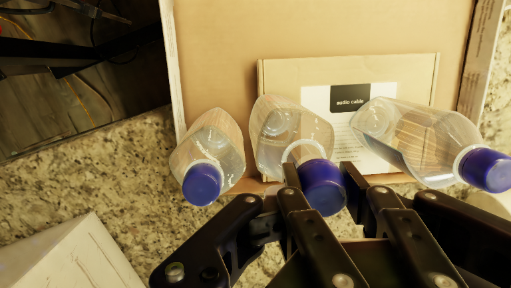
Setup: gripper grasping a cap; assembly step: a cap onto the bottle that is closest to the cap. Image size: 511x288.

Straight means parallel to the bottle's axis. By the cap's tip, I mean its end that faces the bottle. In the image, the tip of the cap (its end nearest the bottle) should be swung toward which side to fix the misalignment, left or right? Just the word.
left

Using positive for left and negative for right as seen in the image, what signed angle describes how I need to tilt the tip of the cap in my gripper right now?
4°

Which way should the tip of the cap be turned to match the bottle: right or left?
Left

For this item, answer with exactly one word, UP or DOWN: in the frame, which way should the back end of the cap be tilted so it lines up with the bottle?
UP

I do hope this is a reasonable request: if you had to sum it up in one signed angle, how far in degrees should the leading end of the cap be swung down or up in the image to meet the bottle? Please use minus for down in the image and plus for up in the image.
-15°

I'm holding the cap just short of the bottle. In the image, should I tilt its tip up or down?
Down
